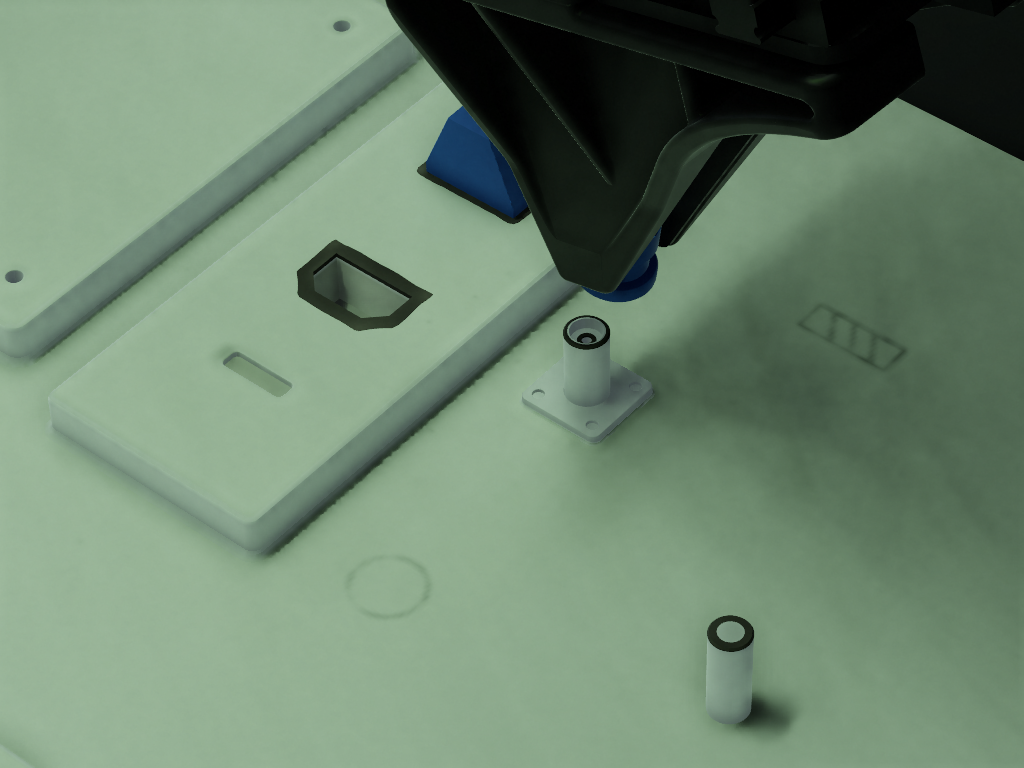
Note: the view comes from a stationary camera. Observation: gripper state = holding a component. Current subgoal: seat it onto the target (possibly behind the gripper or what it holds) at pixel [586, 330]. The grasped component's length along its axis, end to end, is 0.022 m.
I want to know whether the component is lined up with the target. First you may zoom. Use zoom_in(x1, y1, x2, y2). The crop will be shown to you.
zoom_in(540, 200, 720, 380)
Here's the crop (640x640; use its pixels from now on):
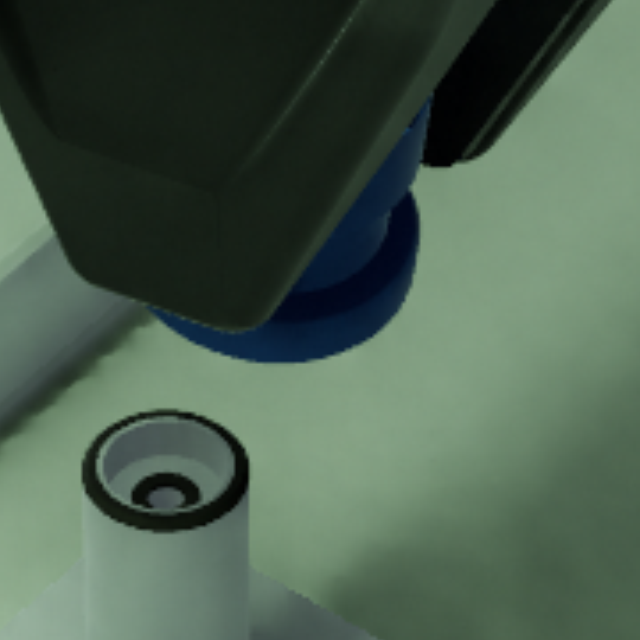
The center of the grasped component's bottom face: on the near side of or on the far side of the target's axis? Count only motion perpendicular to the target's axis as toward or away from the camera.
far side
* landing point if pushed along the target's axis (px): (266, 383)
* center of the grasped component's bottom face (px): (266, 255)
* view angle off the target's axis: 45°
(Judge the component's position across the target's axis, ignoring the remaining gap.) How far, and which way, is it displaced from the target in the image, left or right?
5.1 mm right
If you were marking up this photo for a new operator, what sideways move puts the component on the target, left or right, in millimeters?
Left, 5.1 mm
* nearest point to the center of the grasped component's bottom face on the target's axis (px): (164, 337)
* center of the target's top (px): (165, 464)
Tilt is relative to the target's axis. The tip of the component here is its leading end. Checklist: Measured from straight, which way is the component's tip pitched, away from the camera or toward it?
The tip is pitched 6° away from the camera.
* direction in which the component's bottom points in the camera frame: [-0.08, 0.62, 0.78]
